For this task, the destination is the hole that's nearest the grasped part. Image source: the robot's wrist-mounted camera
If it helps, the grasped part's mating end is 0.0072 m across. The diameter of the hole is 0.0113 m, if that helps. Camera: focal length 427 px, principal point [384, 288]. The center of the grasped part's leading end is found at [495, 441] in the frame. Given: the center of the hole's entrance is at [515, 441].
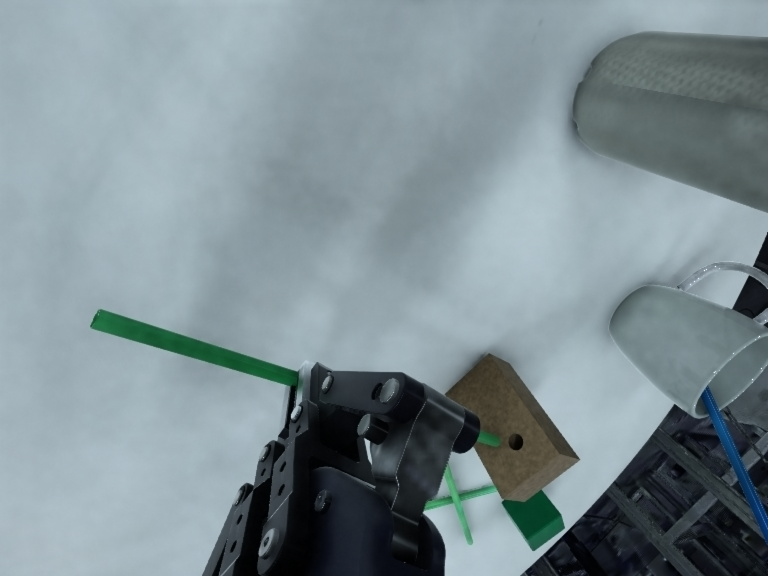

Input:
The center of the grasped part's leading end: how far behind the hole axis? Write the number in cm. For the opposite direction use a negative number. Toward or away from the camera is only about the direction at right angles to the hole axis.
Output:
0.9
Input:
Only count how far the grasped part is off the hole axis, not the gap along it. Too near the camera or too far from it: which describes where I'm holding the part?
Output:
Too far from it.
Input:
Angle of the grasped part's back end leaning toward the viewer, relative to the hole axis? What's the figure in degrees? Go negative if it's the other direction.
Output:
-1
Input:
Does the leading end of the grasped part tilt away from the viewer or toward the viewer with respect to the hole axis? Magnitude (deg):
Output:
toward, 1 deg
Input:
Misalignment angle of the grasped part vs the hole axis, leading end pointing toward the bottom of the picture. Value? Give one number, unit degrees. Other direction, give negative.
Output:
1
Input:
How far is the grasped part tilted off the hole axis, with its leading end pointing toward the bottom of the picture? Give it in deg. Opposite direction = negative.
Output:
1
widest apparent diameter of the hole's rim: 17 px
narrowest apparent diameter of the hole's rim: 15 px
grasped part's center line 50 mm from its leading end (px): [452, 428]
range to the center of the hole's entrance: 33.1 cm
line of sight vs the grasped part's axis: 32 deg
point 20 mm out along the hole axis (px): [500, 437]
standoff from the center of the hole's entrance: 1.0 cm
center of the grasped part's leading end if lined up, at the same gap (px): [508, 439]
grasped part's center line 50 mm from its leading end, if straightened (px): [453, 429]
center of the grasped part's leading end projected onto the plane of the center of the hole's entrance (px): [503, 443]
